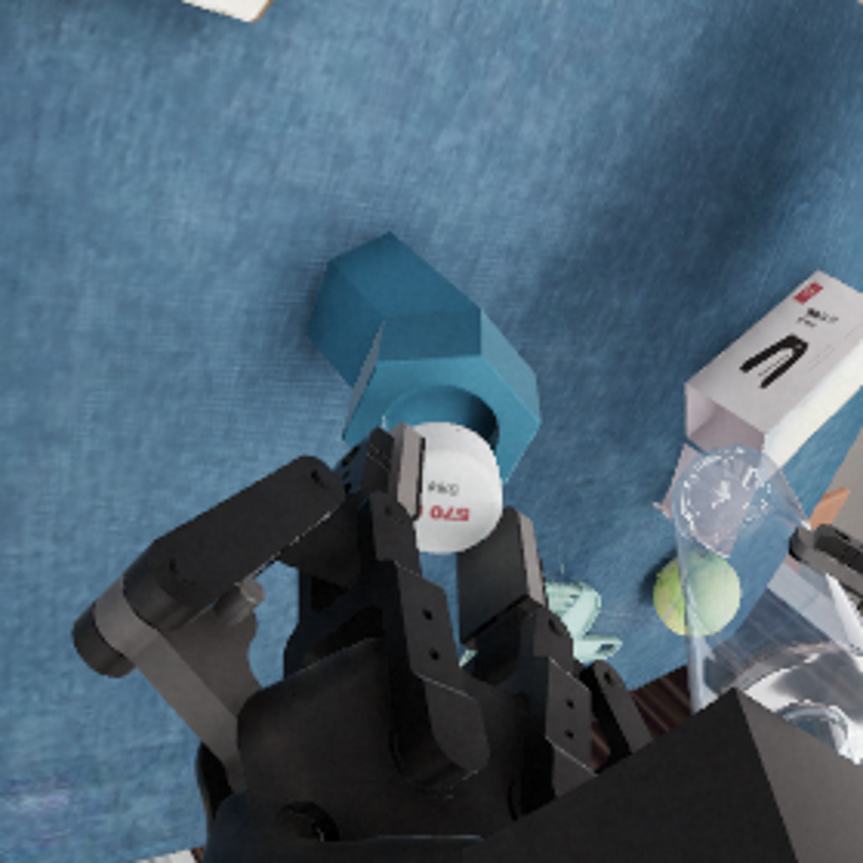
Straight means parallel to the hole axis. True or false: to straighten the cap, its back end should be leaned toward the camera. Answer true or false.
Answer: false
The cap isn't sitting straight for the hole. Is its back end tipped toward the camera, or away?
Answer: Toward
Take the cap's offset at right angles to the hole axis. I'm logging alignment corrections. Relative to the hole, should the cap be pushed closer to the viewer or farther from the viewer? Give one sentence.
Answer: It should be pushed farther from the viewer.
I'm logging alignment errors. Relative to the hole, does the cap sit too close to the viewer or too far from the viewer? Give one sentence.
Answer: It sits too close to the viewer.
